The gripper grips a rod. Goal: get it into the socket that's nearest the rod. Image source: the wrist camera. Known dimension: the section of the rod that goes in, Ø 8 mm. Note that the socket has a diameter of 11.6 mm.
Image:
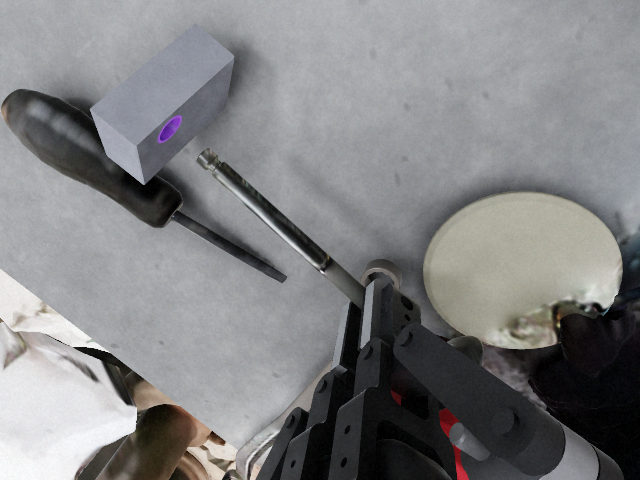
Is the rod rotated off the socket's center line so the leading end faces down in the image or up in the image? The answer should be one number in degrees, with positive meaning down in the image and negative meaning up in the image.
-3
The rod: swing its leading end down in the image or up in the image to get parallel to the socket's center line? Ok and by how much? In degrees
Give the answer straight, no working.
3° down
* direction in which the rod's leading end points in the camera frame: [-0.74, -0.67, -0.05]
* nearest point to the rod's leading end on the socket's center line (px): (202, 155)
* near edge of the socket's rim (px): (165, 126)
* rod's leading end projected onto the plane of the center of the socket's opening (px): (170, 128)
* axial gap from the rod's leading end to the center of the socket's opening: 16.5 mm
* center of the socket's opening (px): (169, 129)
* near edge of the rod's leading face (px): (200, 153)
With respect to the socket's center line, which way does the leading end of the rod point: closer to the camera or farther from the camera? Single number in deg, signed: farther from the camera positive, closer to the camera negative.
1
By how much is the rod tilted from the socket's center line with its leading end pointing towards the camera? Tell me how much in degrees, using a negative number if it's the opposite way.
-1
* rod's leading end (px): (202, 154)
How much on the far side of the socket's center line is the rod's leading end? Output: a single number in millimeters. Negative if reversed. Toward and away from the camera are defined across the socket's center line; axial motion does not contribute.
-0.3
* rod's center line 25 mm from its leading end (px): (248, 196)
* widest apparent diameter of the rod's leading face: 20 px
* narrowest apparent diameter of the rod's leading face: 5 px
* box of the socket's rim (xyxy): [159, 117, 179, 140]
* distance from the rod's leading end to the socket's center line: 0.5 mm
